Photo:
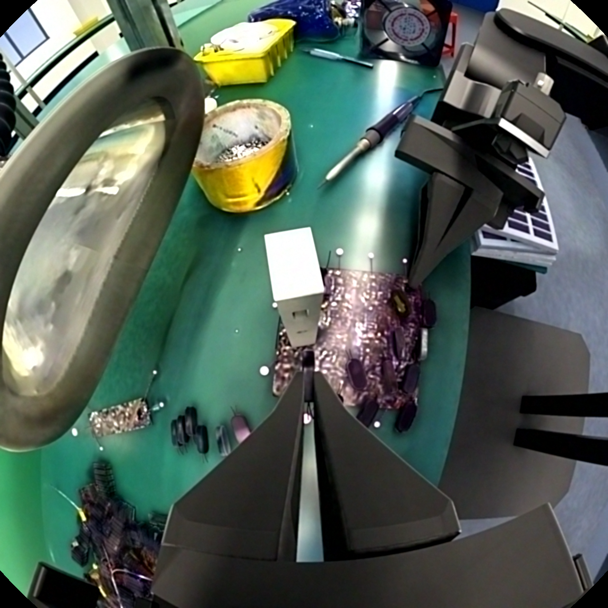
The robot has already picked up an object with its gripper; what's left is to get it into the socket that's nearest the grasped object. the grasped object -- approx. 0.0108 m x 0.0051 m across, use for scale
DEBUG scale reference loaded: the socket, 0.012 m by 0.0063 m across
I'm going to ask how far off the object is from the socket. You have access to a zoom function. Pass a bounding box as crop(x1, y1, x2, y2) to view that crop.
crop(230, 280, 400, 450)
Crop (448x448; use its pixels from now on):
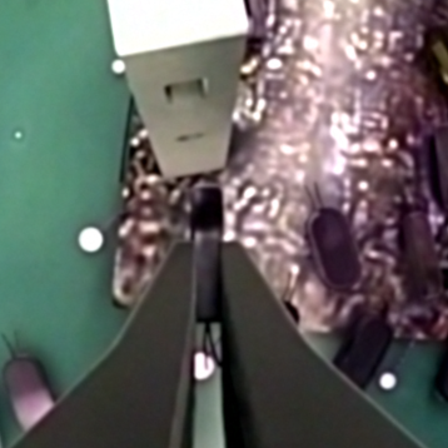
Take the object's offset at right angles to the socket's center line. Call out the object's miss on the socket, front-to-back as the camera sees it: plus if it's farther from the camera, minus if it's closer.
+8.2 mm
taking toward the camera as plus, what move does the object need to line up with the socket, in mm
+8.2 mm
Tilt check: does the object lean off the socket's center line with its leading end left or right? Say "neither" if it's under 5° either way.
Right
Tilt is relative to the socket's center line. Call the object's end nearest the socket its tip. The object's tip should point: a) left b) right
a
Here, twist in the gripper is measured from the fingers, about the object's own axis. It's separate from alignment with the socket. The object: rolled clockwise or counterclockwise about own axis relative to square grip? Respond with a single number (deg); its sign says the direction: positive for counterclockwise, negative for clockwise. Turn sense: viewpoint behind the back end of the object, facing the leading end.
0
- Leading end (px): [206, 185]
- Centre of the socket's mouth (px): [186, 92]
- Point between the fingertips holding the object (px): [207, 270]
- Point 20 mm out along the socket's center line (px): [211, 224]
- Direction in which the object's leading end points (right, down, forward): [-0.01, -0.96, 0.29]
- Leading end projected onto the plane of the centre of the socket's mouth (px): [191, 104]
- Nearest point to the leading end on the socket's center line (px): [202, 178]
